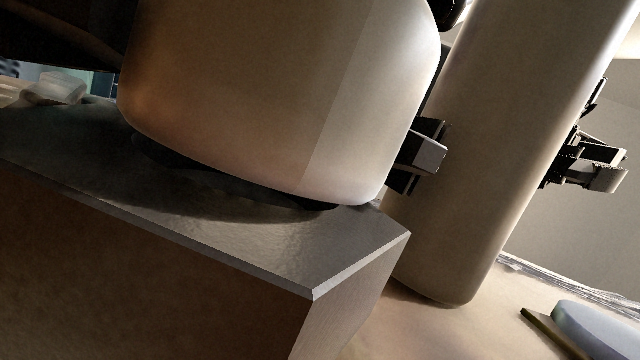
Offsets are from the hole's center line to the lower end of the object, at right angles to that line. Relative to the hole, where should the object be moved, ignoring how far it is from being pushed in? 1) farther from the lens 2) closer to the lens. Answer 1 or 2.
1
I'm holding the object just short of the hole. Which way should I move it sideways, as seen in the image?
Left.
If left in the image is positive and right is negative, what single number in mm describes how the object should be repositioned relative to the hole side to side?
+2.5 mm
